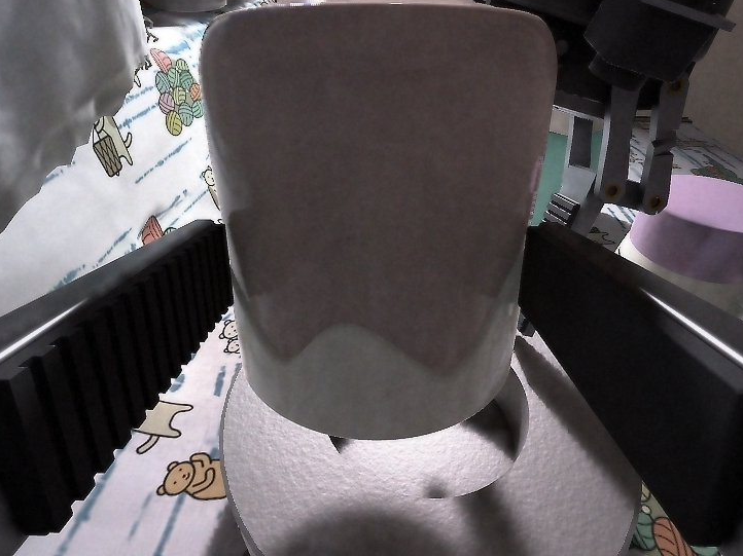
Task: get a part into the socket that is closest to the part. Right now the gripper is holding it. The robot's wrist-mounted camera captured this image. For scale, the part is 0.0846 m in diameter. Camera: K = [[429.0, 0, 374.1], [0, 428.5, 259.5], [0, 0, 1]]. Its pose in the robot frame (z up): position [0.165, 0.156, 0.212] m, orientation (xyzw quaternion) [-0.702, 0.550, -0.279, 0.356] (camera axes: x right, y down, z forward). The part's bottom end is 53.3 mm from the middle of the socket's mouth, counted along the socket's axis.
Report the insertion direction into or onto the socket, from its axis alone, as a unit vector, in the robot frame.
[0.00, 0.00, -1.00]
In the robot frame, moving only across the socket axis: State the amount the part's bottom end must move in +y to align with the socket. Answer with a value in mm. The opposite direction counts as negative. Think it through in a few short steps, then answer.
Move right ≈ 18.6 mm, along [0.14, -0.99, 0.00]
Move away from the camera ≈ 20.6 mm, along [0.99, 0.14, 0.00]
y: 18.6 × -0.99 + 20.6 × 0.14 = -15.5 mm
Answer: -15.5
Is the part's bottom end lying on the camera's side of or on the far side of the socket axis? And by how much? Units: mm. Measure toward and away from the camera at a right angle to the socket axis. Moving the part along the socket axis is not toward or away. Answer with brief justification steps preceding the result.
Lower end at (376, 338), socket at (423, 392)
Gap along the axis ≈ 53.3 mm
Pushed straight in, it lands at (375, 431)
Its miss has a component of 42.8 px towards the camera
Scale that way ≈ 2.08 px/mm
Offset = 42.8 / 2.08 = 20.6 mm
Answer: Camera's side, 20.6 mm
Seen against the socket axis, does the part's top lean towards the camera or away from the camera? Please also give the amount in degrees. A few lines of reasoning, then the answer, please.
If it were straight, the part would be seen about 43° from end-on
It's seen about 55° from end-on
Its top leans 55 - 43 = 12° away from the camera, so its lower end points towards the camera
Answer: Away, 12°
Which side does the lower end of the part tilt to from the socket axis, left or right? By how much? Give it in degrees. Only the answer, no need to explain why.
Right, 1°
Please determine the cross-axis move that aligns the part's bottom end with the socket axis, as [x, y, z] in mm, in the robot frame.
[23.0, -15.5, 0.0]
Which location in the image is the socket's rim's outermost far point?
(423, 320)
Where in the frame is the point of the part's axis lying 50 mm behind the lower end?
(376, 189)
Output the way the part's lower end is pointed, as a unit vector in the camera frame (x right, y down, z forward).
[0.00, 0.91, 0.42]
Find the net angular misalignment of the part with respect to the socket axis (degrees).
11°
